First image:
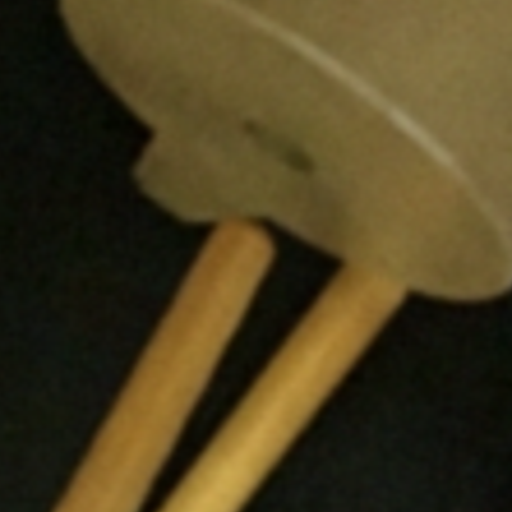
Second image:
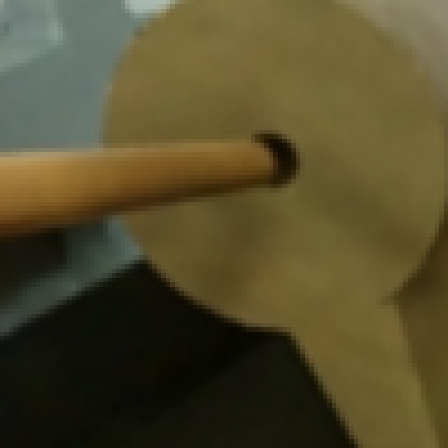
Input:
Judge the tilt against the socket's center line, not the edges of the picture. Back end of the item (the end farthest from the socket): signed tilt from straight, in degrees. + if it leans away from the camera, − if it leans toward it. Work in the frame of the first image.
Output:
-14°
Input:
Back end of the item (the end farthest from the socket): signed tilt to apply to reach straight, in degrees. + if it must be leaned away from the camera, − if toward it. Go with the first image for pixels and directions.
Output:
14°
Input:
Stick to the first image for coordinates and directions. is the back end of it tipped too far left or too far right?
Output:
right
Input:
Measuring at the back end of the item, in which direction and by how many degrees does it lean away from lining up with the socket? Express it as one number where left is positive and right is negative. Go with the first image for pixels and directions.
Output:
-4°
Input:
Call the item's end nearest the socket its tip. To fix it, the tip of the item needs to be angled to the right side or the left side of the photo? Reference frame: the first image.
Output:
It needs to be angled to the right side.
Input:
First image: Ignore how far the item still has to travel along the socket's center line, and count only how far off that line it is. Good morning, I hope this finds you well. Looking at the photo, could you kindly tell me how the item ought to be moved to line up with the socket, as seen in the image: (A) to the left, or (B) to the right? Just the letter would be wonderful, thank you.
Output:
A
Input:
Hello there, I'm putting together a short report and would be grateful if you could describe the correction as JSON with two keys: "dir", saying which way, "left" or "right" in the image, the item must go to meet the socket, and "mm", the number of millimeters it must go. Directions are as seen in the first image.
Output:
{"dir": "left", "mm": 1.8}
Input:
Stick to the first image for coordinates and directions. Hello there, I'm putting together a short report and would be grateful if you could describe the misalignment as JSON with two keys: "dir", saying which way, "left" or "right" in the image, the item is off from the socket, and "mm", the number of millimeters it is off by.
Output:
{"dir": "right", "mm": 1.8}
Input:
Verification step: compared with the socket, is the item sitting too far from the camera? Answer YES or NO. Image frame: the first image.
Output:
NO
